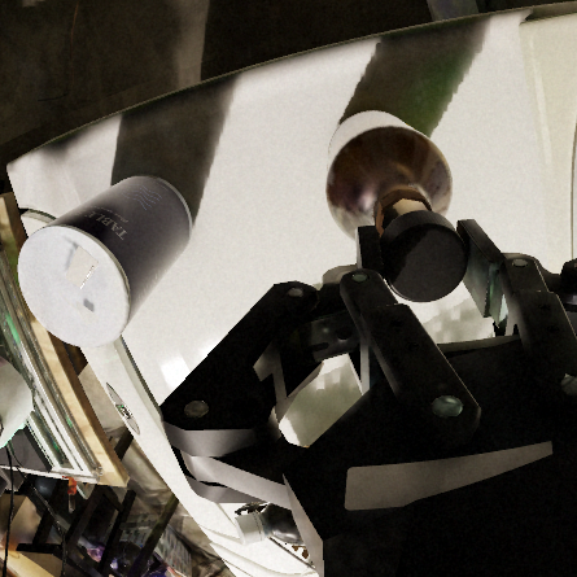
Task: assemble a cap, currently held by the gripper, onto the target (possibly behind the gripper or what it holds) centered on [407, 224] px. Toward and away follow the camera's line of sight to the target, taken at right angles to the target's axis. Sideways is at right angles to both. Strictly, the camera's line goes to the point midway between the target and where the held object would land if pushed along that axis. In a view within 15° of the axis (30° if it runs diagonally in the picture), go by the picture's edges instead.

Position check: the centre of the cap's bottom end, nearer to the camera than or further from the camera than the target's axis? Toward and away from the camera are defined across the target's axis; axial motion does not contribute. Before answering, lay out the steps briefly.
Leading end at x=419, y=249, target at x=407, y=224
Gap along the axis ≈ 22.5 mm
Pushed straight on, it lands at x=409, y=229
Its miss has a component of 5.6 px further from the camera
Scale that way ≈ 2.22 px/mm
Offset = 5.6 / 2.22 = 2.5 mm
Final answer: Further
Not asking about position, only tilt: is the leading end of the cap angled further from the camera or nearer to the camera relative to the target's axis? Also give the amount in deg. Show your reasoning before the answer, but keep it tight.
If it were straight, the cap would be seen about 24° from end-on
It's seen about 26° from end-on
Its rear end leans 26 - 24 = 2° further from the camera, so its leading end points nearer to the camera
Final answer: 2 deg nearer
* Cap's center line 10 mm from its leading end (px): x=424, y=260
